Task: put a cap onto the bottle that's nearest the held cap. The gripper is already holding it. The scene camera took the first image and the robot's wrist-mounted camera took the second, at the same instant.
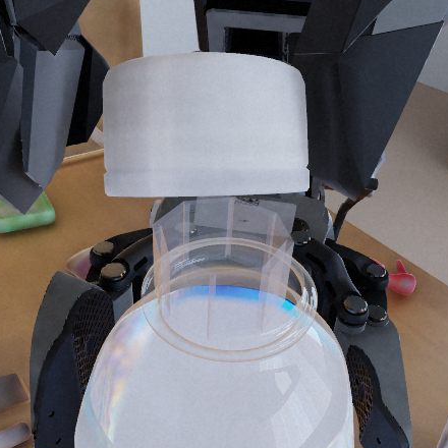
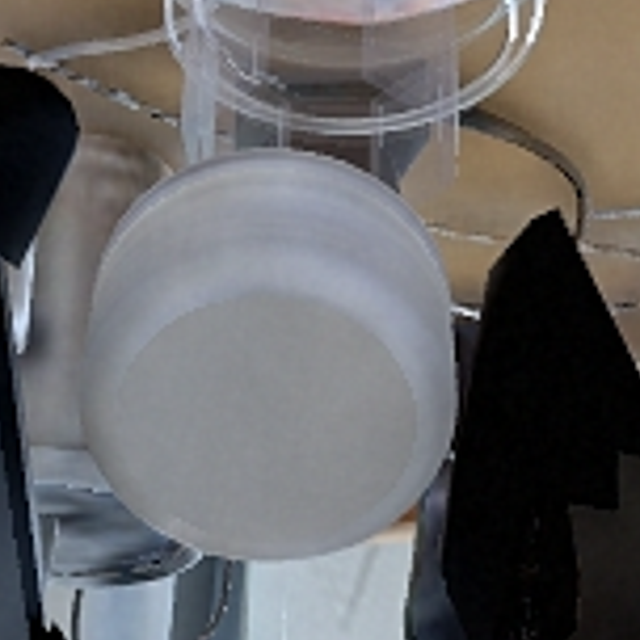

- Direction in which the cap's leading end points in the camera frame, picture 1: [0.02, 0.99, 0.10]

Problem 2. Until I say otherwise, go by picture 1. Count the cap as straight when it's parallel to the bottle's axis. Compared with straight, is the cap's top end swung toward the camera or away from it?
The top end is swung away from the camera.

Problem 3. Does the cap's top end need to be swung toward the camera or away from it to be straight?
The top end needs to be swung toward the camera.

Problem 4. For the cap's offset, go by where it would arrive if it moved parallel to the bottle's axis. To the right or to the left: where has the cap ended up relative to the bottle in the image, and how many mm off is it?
To the left, 2.5 mm

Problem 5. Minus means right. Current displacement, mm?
2.5 mm
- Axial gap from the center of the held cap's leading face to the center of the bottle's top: 11.6 mm
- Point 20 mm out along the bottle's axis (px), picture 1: (229, 124)
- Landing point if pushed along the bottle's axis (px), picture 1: (206, 254)
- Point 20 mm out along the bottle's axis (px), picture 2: (313, 365)
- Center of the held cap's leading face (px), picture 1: (209, 192)
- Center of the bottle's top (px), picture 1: (223, 233)
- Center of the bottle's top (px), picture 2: (320, 156)
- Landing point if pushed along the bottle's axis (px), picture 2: (277, 192)

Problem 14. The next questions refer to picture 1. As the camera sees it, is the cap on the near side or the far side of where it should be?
the near side

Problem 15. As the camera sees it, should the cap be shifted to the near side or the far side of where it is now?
the far side
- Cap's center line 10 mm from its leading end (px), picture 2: (268, 371)
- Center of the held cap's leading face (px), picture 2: (271, 307)

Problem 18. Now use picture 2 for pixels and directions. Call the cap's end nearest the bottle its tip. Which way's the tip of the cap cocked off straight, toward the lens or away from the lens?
Away

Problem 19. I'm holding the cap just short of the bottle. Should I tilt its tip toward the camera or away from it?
Toward the camera.
